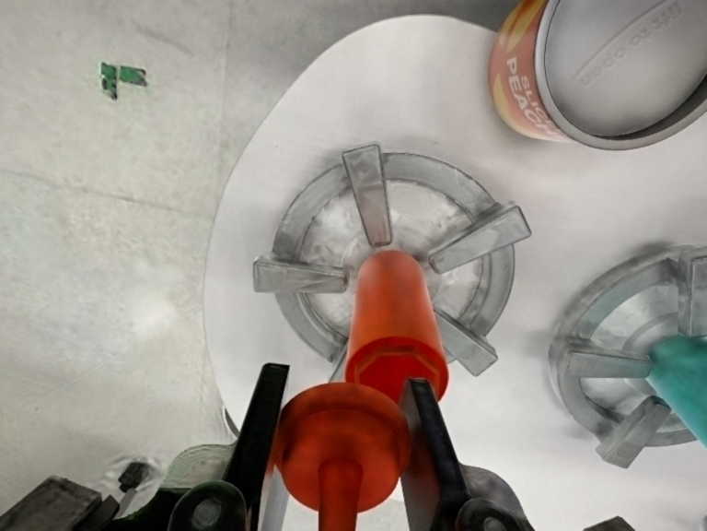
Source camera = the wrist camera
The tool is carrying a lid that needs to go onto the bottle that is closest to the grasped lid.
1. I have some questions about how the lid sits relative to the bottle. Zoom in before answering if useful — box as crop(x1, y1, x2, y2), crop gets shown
crop(150, 211, 470, 531)
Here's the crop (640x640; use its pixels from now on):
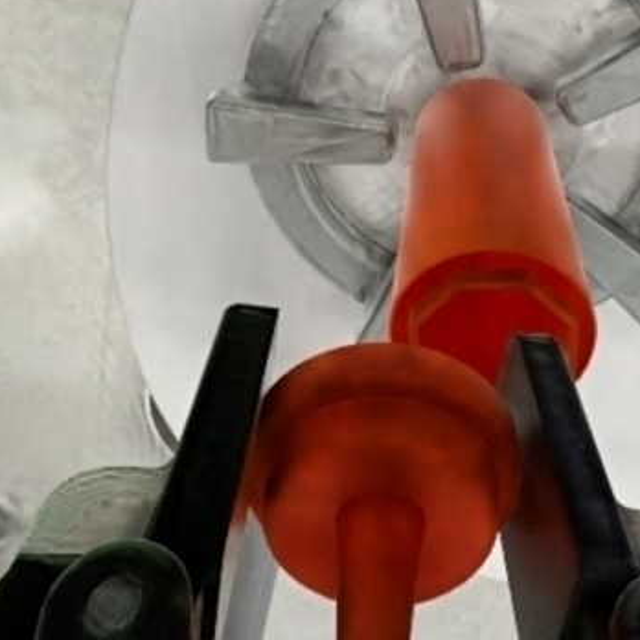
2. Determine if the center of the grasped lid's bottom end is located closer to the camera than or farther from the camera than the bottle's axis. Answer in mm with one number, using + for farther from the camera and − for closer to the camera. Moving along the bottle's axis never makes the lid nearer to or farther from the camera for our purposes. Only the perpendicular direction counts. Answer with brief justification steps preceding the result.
Leading end at (383, 448), bottle at (493, 352)
Gap along the axis ≈ 25.2 mm
Pushed straight on, it lands at (395, 325)
Its miss has a component of 25.3 px closer to the camera
Scale that way ≈ 4.98 px/mm
Offset = 25.3 / 4.98 = 5.1 mm
Answer: -5.1
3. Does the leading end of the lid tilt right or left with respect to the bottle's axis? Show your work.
Leading end at (383, 448)
20 mm back along its center line: (381, 594)
If it were straight, that would be at (368, 597)
The difference has a component of 13.8 px right
At about 9.34 px/mm, that's 13.8 / 9.34 = 1.5 mm
Its back end leans asin(1.5 / 20) = 4° that way, so its leading end points left
Answer: left
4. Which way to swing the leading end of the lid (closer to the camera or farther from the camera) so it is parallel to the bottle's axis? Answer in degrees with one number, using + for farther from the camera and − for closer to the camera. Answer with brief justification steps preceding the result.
If it were straight, the lid would be seen about 47° from end-on
It's seen about 45° from end-on
Its back end leans 47 - 45 = 2° closer to the camera, so its leading end points farther from the camera
Answer: -2
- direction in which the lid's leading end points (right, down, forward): [-0.02, -0.35, 0.93]
